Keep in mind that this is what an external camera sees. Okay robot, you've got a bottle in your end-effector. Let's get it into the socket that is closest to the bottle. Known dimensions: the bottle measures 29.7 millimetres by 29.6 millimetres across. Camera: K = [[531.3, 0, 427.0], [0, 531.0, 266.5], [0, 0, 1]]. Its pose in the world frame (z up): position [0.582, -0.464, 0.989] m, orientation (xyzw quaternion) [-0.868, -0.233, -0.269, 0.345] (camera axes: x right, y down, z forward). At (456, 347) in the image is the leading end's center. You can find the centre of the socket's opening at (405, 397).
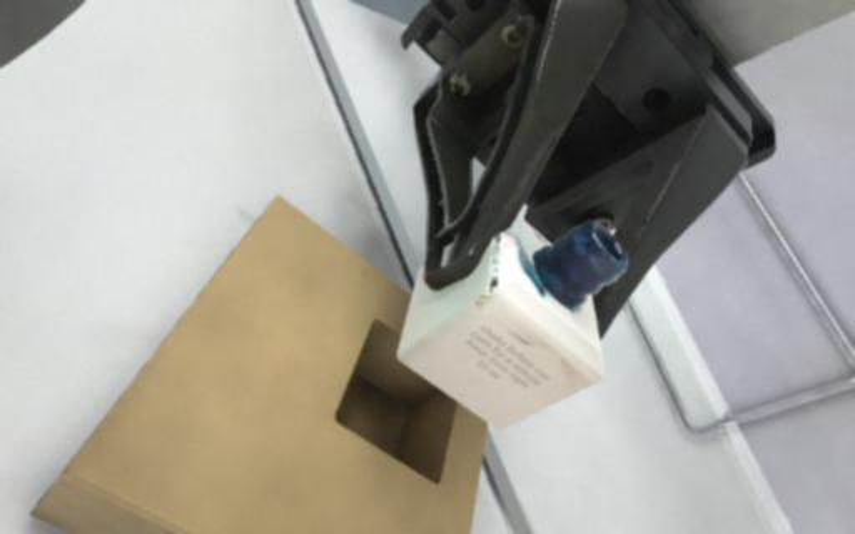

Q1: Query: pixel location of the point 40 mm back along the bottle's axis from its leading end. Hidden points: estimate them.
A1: (604, 247)
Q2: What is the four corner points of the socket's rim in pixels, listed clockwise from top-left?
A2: (374, 316), (462, 379), (439, 486), (332, 419)
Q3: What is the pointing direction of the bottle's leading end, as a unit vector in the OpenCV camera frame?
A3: [-0.65, 0.54, 0.53]
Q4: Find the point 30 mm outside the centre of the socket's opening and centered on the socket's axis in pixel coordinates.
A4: (490, 351)
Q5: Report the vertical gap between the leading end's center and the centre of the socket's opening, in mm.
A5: 21.6 mm
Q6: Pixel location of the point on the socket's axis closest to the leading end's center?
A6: (464, 365)
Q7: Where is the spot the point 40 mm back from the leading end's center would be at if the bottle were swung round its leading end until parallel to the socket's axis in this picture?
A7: (605, 261)
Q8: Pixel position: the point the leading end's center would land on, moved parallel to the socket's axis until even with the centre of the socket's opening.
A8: (398, 380)
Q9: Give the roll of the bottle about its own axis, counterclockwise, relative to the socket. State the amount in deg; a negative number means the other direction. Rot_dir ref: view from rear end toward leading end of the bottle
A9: 0
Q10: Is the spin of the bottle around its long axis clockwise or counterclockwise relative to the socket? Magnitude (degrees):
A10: 0°
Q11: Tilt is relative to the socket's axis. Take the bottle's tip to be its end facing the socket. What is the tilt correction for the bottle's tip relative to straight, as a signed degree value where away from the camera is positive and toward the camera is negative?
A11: +5°
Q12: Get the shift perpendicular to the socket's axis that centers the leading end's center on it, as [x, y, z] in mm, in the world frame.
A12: [3.2, -3.2, 0.0]
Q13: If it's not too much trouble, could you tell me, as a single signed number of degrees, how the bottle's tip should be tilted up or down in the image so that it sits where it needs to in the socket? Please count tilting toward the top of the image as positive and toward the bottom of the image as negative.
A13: +3°
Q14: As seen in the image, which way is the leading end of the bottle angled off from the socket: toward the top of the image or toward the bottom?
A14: bottom
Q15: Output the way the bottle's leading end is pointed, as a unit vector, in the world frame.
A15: [-0.01, -0.11, -0.99]
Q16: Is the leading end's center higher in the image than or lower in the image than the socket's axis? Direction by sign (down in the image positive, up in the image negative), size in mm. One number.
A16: -4.4
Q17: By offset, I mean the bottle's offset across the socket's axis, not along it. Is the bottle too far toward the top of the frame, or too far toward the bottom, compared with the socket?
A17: Too far toward the top
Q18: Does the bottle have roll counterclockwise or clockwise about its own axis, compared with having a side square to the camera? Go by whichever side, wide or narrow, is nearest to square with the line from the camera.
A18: Counterclockwise
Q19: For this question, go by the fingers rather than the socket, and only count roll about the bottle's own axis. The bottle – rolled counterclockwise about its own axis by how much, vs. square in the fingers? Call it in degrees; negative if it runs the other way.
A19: 0
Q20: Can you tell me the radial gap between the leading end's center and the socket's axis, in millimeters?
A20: 4.5 mm
